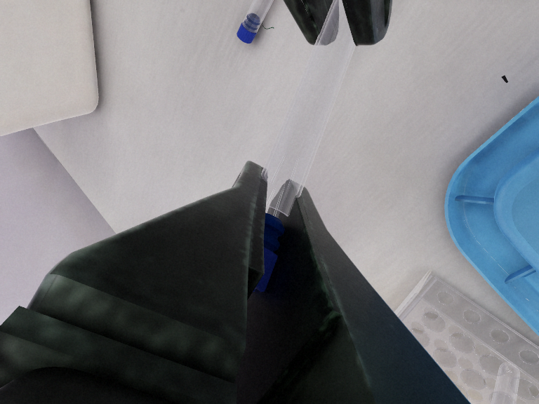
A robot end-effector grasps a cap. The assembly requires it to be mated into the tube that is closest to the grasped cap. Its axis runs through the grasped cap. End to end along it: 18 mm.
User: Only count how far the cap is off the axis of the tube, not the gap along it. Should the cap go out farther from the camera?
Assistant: Yes
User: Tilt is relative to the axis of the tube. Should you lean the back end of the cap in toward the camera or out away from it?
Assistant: away
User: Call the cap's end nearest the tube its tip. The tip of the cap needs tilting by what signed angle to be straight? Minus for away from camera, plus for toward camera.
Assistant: +6°
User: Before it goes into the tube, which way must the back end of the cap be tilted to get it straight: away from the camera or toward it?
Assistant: The back end must be tilted 6° away from the camera.
